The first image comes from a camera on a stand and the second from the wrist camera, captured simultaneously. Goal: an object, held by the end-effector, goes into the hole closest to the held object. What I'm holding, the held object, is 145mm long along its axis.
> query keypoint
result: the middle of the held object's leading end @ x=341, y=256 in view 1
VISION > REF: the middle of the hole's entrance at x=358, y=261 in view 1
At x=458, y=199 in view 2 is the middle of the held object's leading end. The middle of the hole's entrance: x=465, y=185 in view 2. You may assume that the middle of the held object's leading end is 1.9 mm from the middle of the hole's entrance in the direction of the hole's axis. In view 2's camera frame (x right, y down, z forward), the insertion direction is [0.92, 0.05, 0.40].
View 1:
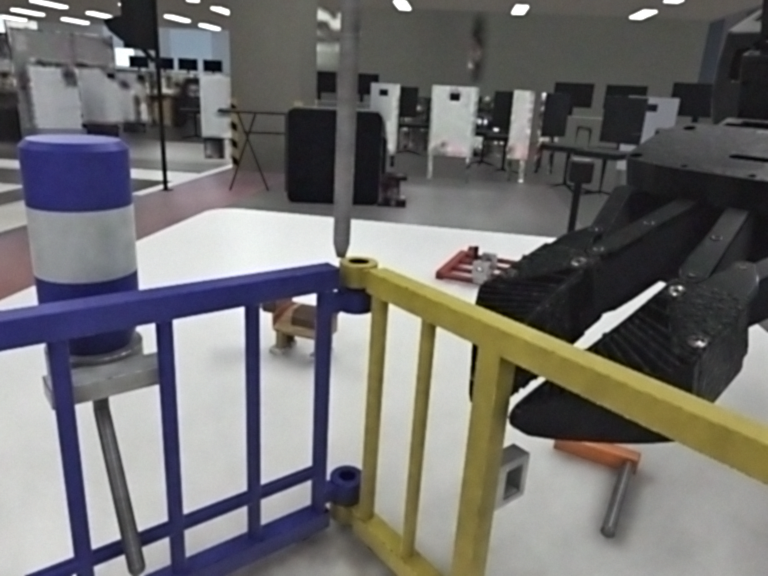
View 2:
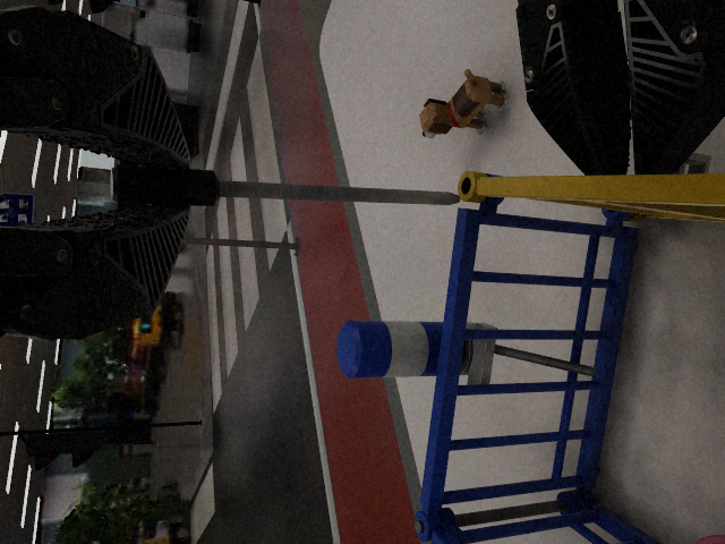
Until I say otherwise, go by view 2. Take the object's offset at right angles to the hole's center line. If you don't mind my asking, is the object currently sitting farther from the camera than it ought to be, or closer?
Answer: farther
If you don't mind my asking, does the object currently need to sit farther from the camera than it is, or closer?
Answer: closer
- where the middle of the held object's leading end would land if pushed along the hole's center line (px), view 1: x=340, y=261
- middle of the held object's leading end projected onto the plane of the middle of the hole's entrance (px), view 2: x=461, y=199
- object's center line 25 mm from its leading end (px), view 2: x=412, y=197
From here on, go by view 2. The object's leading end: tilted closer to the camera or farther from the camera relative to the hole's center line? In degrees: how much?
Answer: 5 degrees farther
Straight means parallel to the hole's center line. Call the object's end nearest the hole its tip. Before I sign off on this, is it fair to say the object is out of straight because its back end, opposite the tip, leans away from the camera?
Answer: No
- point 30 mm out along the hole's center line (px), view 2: x=407, y=178
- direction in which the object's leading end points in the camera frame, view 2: [0.88, -0.03, 0.47]
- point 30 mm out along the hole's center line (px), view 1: x=363, y=176
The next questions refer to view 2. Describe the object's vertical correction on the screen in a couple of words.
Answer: Move it up
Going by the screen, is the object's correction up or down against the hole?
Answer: The correction is up on the screen.
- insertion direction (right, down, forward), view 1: [-0.06, 0.95, 0.32]
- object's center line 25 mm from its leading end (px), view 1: x=343, y=186
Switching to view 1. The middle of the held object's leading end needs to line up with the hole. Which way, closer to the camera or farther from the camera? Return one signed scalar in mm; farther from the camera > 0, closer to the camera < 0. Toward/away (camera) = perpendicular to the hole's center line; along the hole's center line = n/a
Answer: 2
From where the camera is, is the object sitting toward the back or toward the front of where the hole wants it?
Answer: front
